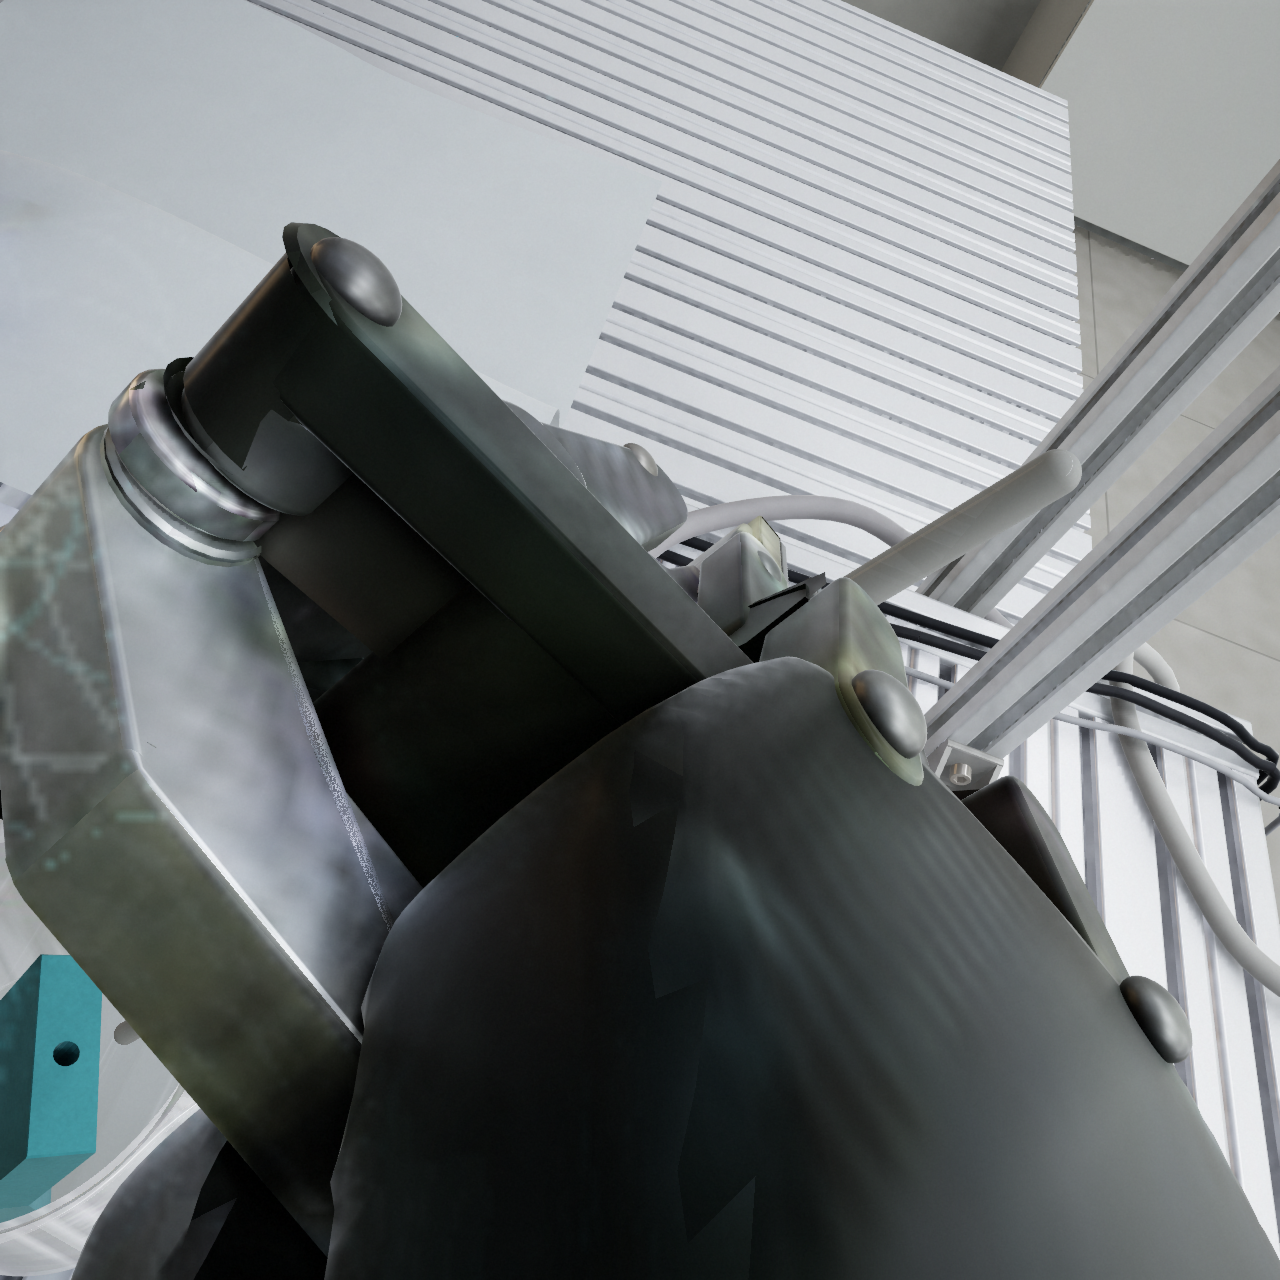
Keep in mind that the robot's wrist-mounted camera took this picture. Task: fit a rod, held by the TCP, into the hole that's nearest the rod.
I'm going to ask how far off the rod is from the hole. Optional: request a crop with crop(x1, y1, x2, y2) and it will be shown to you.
crop(20, 990, 160, 1130)
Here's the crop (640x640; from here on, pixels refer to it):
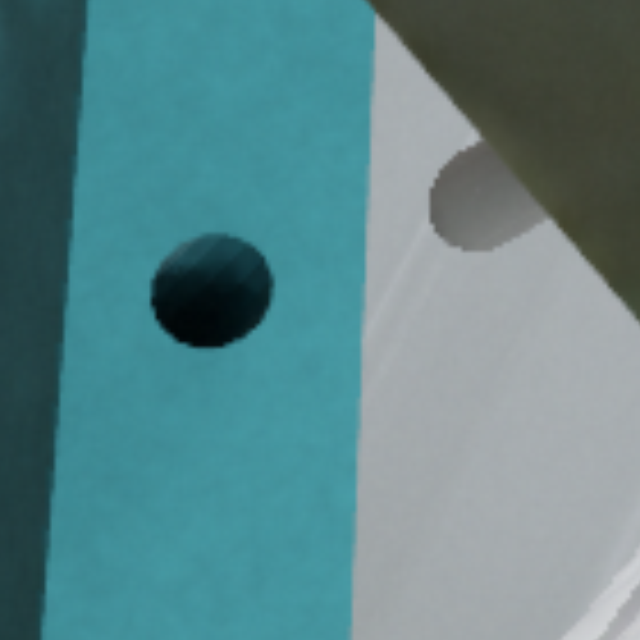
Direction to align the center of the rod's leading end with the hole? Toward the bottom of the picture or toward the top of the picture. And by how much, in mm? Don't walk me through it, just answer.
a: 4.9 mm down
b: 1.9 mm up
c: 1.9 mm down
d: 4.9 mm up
b
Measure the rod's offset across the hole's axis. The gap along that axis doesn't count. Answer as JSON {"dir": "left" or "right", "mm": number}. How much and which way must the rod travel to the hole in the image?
{"dir": "left", "mm": 5.8}
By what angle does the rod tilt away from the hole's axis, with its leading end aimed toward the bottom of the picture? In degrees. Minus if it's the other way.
-4
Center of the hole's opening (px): [212, 291]
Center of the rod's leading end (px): [463, 210]
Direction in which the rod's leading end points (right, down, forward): [-0.70, 0.47, 0.54]
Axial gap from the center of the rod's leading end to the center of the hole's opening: 22.8 mm
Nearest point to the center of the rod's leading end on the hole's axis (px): [367, 141]
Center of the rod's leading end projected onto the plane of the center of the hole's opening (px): [304, 355]
